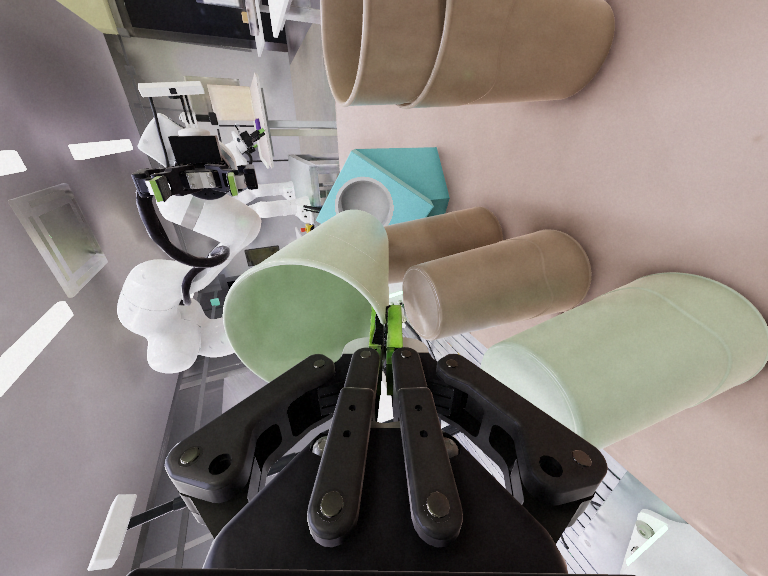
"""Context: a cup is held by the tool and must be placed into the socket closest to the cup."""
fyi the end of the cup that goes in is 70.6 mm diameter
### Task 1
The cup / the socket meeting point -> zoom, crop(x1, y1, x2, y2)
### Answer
crop(190, 150, 480, 440)
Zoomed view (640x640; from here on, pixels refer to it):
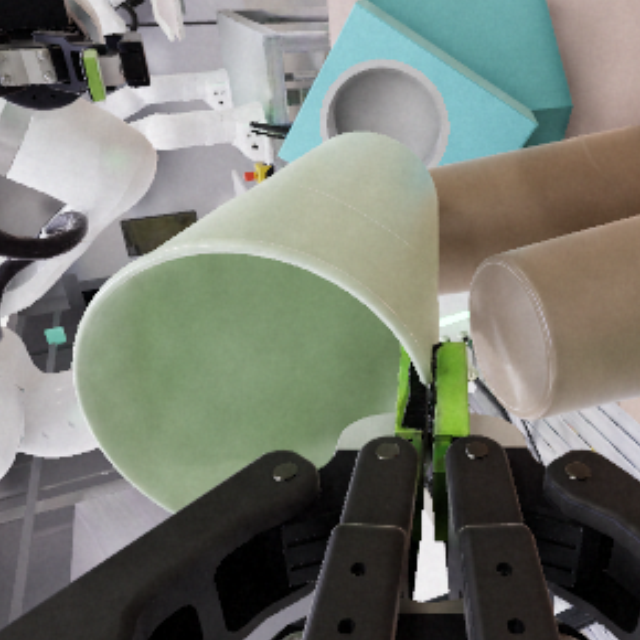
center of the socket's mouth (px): (384,128)
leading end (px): (366,202)
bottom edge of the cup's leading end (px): (369,267)
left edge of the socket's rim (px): (326,127)
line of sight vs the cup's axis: 21°
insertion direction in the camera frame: [0.03, -0.49, 0.87]
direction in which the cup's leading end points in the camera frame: [0.08, -0.46, 0.88]
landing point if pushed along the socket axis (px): (387,138)
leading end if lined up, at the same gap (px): (362,189)
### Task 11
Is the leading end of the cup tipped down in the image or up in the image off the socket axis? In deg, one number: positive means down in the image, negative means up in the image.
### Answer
2
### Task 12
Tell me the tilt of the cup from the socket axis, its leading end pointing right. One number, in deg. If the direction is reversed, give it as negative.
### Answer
3
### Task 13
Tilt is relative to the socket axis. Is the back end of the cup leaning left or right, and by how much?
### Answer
Left, 3°
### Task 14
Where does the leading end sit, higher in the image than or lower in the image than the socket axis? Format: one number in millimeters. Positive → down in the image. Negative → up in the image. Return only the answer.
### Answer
6
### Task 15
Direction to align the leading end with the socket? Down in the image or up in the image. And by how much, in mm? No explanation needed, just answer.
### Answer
6 mm up
